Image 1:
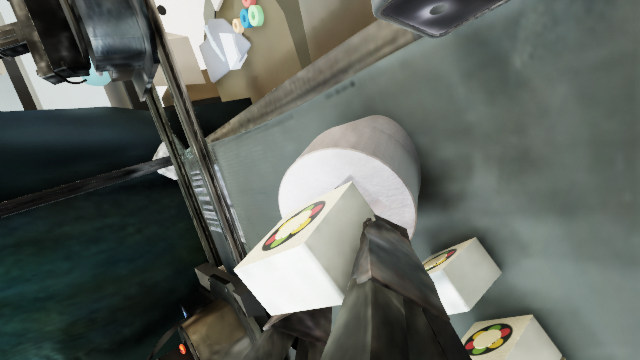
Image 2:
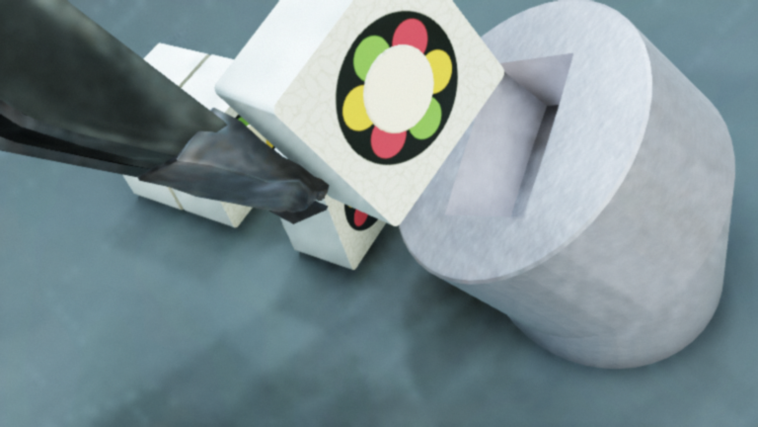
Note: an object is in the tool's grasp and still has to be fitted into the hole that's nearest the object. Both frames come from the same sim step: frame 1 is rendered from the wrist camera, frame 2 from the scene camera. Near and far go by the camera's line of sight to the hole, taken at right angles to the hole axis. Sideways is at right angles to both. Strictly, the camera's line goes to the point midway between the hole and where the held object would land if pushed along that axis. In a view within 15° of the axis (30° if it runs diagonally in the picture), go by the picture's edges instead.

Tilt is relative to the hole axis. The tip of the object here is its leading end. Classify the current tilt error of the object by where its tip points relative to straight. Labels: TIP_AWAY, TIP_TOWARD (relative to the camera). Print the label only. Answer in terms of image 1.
TIP_TOWARD
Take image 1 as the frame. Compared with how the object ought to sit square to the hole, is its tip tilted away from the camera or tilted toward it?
Toward it
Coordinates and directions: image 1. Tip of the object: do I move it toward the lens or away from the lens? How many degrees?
Away from the lens, 6°
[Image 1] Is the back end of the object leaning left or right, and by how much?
Left, 9°
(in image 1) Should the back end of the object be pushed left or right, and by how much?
Right, 9°
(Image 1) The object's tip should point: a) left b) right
a
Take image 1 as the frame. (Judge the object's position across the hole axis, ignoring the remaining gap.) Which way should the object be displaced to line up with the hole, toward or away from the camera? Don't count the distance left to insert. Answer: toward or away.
away
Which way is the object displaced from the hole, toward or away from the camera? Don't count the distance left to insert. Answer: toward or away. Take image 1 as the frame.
toward
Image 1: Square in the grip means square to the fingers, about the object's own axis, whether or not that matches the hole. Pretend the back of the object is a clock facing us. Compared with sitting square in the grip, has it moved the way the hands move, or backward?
It has moved the way the hands move, 11°.
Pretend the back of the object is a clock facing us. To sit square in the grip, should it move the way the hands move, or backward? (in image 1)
It should move backward, 11°.
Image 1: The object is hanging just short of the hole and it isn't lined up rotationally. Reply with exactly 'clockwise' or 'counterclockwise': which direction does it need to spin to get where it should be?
counterclockwise
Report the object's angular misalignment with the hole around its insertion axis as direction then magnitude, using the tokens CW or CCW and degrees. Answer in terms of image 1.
CW 13
